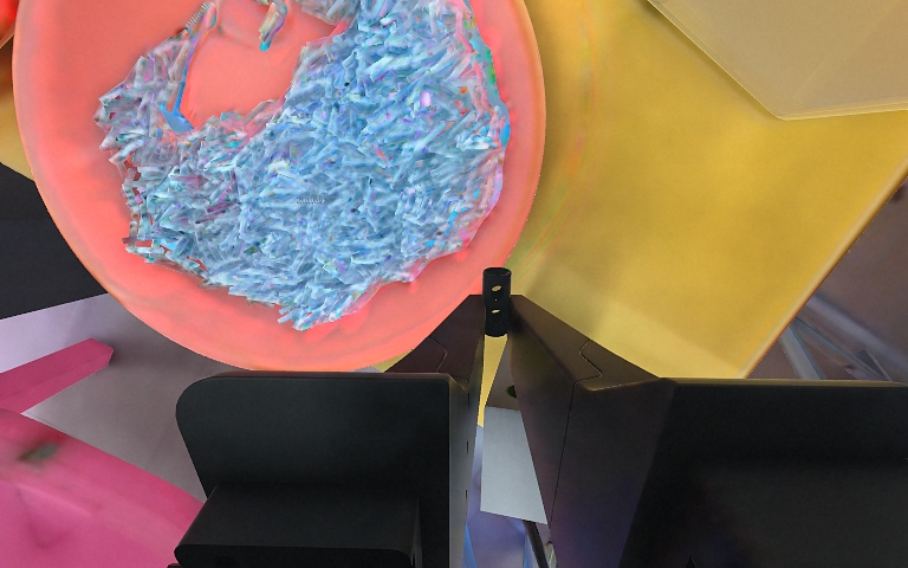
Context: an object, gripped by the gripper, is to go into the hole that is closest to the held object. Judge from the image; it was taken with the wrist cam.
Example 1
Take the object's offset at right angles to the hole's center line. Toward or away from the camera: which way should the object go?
Away from the camera
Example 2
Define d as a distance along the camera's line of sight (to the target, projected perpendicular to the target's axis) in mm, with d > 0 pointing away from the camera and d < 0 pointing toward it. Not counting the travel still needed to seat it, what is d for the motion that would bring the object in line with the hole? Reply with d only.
4.5
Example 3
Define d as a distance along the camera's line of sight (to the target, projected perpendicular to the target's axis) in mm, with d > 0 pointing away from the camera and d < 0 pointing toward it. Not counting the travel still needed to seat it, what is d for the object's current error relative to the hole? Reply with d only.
-4.5
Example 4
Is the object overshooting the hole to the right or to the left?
left
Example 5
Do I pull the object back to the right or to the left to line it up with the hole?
right
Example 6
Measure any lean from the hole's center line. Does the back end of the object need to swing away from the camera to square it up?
Yes
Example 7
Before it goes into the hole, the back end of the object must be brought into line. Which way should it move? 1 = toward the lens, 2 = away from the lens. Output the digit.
2
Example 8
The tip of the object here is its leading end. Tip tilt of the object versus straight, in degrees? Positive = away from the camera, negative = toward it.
+10°
